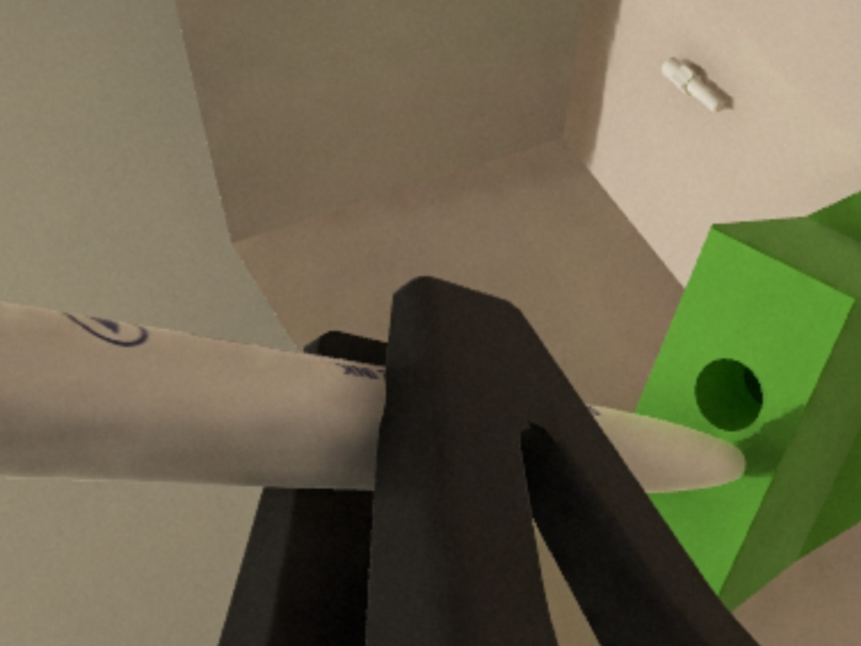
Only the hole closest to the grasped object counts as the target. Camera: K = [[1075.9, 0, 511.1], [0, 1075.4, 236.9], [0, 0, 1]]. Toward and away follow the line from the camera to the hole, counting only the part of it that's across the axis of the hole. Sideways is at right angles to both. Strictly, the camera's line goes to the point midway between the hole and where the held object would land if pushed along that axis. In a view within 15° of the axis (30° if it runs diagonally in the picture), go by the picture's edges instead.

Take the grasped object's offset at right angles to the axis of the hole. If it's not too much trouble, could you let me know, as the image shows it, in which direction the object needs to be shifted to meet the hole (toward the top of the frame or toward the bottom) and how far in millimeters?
Toward the top of the frame, 8.1 mm

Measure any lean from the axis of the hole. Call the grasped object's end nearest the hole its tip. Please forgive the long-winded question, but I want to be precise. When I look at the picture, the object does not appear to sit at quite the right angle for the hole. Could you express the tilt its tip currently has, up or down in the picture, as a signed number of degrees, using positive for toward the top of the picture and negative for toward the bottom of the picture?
-14°

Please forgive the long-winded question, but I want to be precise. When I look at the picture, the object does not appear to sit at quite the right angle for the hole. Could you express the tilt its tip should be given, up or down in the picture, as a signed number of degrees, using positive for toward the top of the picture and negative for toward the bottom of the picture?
+14°

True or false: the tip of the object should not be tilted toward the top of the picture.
False
